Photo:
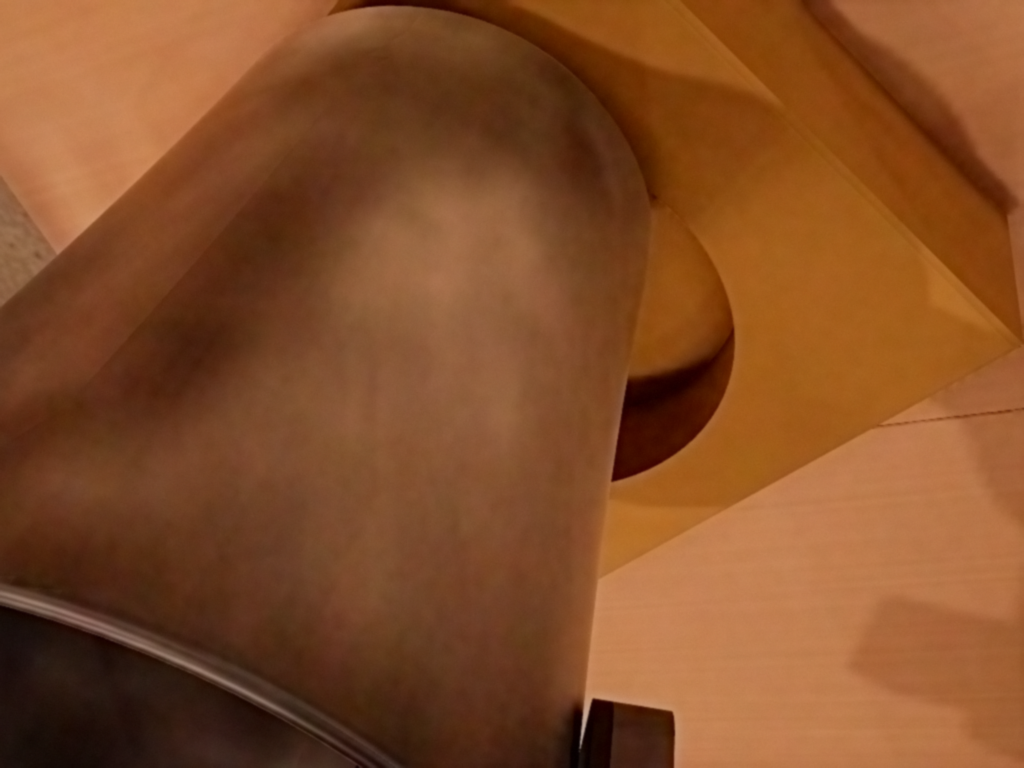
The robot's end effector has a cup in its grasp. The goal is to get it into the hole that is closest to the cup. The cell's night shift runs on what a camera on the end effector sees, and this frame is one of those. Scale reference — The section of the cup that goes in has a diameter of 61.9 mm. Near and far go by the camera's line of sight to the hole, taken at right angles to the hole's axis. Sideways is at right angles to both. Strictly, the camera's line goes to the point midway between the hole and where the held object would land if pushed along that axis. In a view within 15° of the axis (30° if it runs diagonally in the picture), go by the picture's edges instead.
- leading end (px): [435, 210]
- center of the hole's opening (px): [513, 332]
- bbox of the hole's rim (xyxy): [307, 135, 734, 487]
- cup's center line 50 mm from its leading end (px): [303, 465]
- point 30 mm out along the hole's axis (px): [459, 468]
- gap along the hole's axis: 5 mm
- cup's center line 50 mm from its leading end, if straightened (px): [298, 459]
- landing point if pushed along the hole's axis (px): [444, 192]
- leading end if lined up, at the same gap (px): [506, 350]
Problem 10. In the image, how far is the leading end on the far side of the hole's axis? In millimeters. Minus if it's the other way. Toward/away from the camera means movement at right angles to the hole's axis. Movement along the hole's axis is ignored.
-18
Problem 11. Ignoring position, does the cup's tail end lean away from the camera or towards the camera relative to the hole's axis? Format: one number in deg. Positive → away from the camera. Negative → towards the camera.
1
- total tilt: 1°
